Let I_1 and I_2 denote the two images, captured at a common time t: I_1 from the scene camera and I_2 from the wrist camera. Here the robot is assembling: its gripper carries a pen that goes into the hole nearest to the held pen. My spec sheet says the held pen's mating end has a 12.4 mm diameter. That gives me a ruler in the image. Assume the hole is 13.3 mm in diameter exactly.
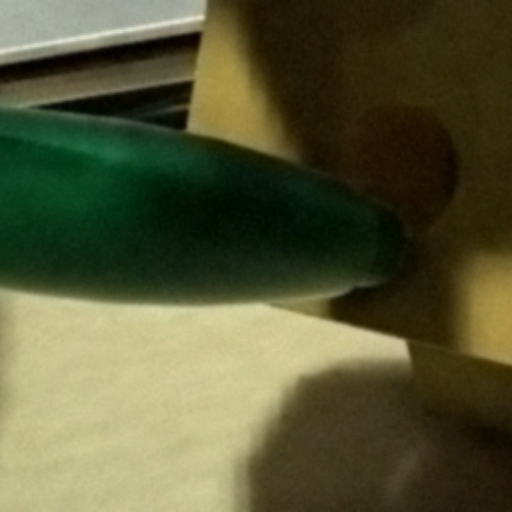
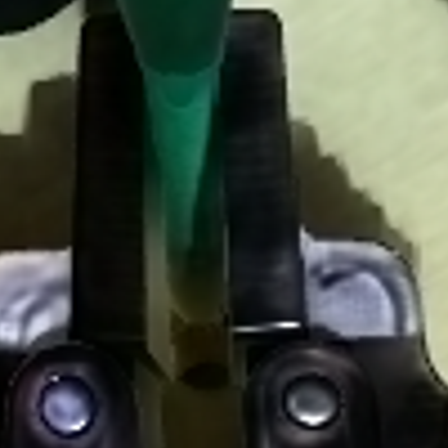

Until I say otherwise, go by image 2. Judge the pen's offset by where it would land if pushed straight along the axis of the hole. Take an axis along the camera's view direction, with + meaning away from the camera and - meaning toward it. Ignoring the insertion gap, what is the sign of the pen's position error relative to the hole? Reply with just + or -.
+
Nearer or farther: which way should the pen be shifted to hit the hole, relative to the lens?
Nearer
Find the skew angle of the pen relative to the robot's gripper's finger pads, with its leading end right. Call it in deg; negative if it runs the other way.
0
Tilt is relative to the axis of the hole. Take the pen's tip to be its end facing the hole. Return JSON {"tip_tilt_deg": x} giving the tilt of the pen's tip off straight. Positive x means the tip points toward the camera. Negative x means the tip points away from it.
{"tip_tilt_deg": -4}
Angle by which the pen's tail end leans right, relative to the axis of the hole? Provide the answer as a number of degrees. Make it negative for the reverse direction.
-1
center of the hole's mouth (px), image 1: (397, 168)
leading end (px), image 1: (375, 243)
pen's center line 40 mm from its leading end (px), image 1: (91, 208)
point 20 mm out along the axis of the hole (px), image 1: (275, 161)
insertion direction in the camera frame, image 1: [0.52, 0.15, 0.84]
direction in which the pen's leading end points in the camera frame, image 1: [0.50, 0.22, 0.84]
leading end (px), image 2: (203, 311)
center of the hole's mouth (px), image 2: (208, 355)
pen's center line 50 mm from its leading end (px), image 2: (192, 190)
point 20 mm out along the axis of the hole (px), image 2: (206, 311)
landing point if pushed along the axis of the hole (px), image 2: (204, 320)
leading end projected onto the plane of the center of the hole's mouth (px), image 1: (397, 242)
